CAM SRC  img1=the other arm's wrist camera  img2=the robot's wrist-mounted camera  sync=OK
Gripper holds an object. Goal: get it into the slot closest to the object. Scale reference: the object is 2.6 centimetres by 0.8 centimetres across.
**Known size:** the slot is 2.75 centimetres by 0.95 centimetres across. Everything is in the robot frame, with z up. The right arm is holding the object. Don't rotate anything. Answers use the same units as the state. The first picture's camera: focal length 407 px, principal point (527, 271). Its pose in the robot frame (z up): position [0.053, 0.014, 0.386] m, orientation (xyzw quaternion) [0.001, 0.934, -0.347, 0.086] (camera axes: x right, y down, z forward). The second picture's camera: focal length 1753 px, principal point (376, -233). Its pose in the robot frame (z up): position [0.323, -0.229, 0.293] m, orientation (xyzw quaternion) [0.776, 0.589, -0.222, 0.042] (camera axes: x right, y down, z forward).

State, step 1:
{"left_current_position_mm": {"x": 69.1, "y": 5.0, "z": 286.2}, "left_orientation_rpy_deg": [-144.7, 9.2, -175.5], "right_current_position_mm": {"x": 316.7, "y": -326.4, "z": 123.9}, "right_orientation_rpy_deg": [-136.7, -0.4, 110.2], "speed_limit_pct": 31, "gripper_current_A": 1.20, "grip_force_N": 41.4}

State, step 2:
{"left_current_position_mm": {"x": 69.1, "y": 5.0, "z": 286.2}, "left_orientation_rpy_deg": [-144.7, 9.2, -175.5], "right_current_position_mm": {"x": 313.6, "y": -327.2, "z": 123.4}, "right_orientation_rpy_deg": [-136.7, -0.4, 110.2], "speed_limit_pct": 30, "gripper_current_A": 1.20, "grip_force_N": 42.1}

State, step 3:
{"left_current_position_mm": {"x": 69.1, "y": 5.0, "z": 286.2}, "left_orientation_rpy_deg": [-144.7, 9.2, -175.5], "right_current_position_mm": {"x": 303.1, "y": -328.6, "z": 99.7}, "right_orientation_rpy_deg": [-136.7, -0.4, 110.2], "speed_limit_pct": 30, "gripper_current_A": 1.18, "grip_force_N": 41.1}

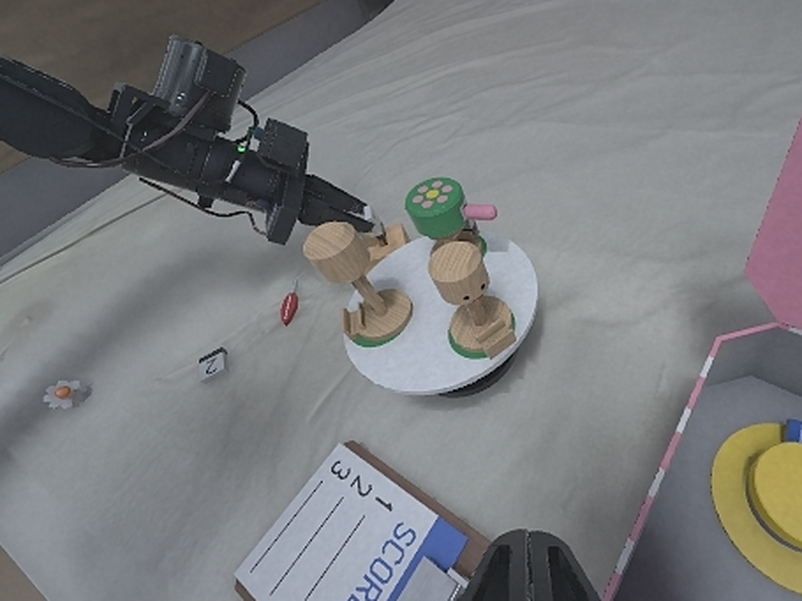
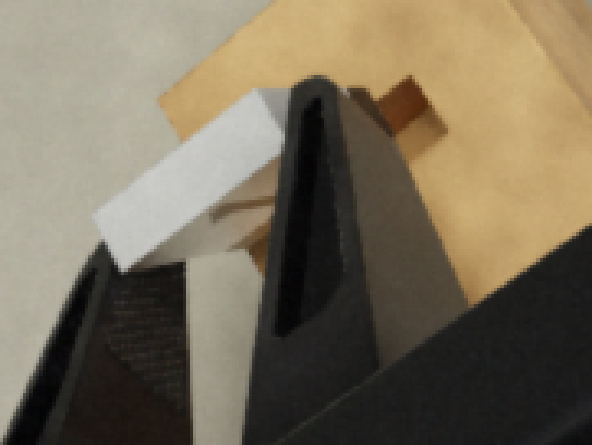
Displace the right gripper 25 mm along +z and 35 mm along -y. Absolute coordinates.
{"x": 303.1, "y": -363.6, "z": 124.7}
